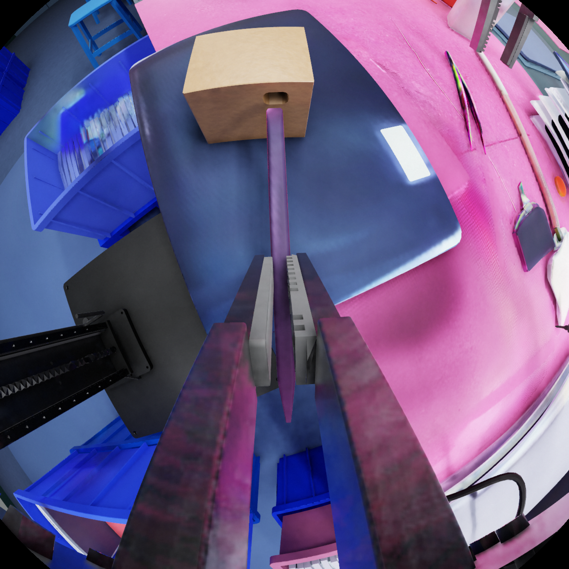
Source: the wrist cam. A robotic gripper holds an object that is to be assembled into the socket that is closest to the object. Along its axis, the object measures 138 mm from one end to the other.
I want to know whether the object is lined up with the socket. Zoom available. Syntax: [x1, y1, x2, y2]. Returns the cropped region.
[210, 40, 310, 140]
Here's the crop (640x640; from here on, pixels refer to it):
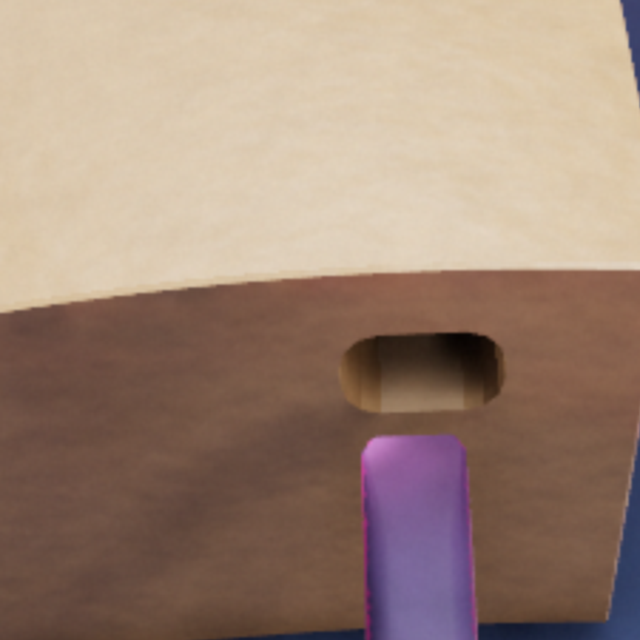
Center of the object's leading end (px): (413, 438)
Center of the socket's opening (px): (422, 373)
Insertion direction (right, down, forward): [-0.05, -1.00, 0.01]
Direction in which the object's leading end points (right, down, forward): [-0.05, -1.00, -0.02]
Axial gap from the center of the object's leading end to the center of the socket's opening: 8 mm
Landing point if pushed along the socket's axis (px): (409, 358)

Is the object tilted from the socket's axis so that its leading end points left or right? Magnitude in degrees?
Right, 0.3°

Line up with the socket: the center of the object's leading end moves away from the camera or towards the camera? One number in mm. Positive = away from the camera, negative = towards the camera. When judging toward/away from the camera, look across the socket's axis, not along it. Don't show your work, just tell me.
2

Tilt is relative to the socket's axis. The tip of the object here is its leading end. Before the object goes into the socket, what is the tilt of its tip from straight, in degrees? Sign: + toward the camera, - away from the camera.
+1.8°

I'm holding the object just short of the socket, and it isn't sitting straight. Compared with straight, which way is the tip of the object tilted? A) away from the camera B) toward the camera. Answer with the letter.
B
